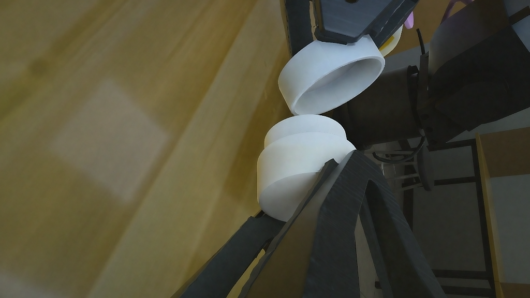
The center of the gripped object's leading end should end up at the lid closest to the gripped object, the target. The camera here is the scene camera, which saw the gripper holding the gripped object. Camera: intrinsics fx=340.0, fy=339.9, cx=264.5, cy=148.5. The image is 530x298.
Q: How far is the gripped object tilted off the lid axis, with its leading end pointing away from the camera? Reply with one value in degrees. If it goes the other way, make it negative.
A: 26
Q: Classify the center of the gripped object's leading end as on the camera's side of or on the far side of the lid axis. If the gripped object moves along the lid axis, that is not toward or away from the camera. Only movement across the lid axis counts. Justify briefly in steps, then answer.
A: Leading end at (304, 142), lid at (337, 89)
Gap along the axis ≈ 8.1 mm
Pushed straight in, it lands at (295, 122)
Its miss has a component of 9.0 px away from the camera
Scale that way ≈ 0.95 px/mm
Offset = 9.0 / 0.95 = 9.5 mm
Answer: far side
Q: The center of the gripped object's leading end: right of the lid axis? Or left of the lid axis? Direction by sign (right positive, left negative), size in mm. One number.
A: -17.9
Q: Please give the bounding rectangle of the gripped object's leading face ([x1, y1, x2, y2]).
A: [264, 114, 345, 165]
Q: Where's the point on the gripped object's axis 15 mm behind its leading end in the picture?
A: (308, 177)
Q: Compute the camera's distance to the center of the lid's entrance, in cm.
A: 11.5 cm
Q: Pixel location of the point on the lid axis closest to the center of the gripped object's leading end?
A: (349, 110)
